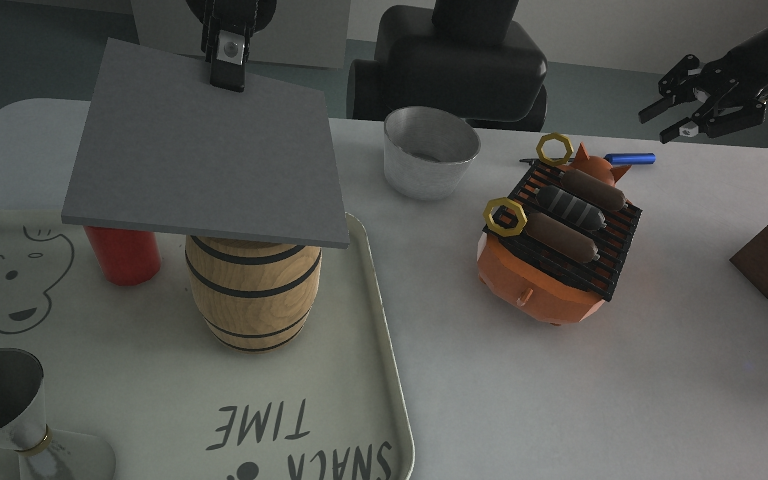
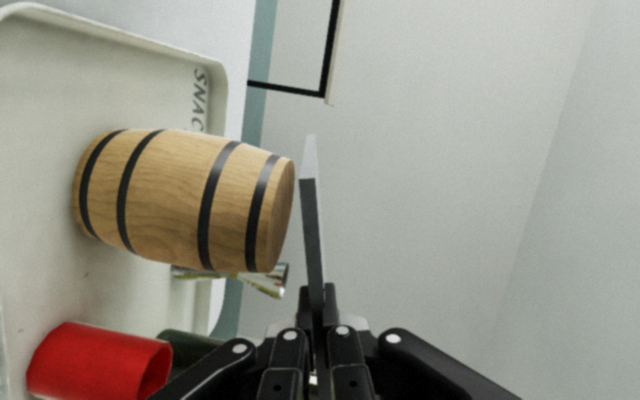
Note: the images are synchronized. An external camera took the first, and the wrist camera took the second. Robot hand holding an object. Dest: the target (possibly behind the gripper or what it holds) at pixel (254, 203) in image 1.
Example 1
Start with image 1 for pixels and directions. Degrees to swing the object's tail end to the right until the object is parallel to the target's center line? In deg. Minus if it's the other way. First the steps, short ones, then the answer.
Leading end at (224, 145)
10 mm back along its center line: (226, 133)
If it were straight, that would be at (223, 131)
The difference has a component of 3.9 px to the right
At about 1.78 px/mm, that's 3.9 / 1.78 = 2.2 mm
Its tail end leans asin(2.2 / 10) = 13° that way, so its leading end points to the left
=> -13
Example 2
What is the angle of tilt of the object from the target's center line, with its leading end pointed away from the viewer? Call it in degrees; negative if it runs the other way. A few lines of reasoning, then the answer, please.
If it were straight, the object would be seen about 54° from end-on
It's seen about 47° from end-on
Its tail end leans 54 - 47 = 7° toward the viewer, so its leading end points away from the viewer
=> +7
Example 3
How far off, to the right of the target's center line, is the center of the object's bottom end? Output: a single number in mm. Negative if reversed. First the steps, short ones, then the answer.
Leading end at (224, 145), target at (254, 203)
Gap along the axis ≈ 27.8 mm
Pushed straight on, it lands at (227, 180)
Its miss has a component of 25.0 px to the left
Scale that way ≈ 1.63 px/mm
Offset = 25.0 / 1.63 = 15.3 mm
=> -15.3
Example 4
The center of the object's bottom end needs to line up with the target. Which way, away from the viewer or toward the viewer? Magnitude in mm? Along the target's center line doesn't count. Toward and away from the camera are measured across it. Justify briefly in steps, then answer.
Image 1: leading end at (224, 145), target at (254, 203)
Image 2: leading end at (313, 259), target at (281, 216)
Let g be the gap along the axis, d the offset away from image 1's camera, and s the offset to the right in image 1
s ≈ -15.4 mm
In image 1 it looks 35.7 mm out along the axis: 0.74 g + 0.68 d + 0.02 s = 35.7
In image 2 it looks 24.8 mm out along the axis: 0.99 g - 0.15 d - 0.07 s = 24.8
Solving: g = 27.5 mm, d = 23.1 mm
=> toward, 23.1 mm
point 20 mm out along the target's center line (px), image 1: (253, 178)
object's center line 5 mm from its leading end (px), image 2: (321, 259)
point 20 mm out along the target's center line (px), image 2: (310, 221)
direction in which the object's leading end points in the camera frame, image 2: [-1.00, 0.07, 0.01]
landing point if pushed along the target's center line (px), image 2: (270, 251)
